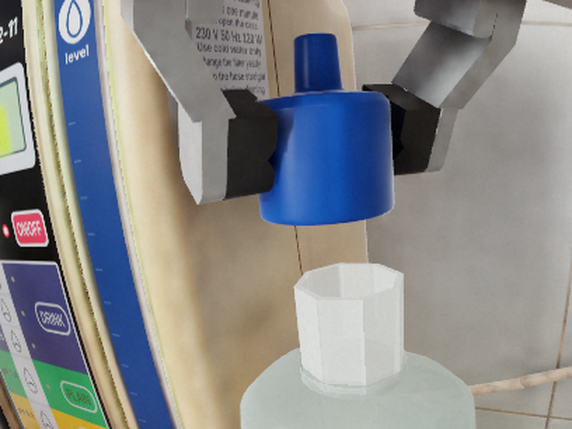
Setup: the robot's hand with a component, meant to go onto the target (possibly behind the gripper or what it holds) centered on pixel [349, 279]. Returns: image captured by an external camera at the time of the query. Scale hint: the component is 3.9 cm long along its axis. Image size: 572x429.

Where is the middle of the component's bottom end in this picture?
x=327, y=211

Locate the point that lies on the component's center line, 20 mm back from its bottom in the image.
x=320, y=119

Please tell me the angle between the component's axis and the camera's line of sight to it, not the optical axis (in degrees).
79

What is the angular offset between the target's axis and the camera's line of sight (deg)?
70

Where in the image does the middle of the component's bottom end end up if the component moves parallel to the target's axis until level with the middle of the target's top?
x=331, y=270

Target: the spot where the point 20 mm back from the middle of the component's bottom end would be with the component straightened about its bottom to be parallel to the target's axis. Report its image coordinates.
x=321, y=119

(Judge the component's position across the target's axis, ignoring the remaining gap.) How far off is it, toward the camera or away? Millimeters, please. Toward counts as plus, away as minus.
-6.7 mm

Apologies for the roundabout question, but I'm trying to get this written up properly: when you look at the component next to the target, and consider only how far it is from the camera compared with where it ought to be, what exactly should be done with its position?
Move it closer to the camera

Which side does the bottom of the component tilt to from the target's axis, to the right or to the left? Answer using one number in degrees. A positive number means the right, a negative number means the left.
1
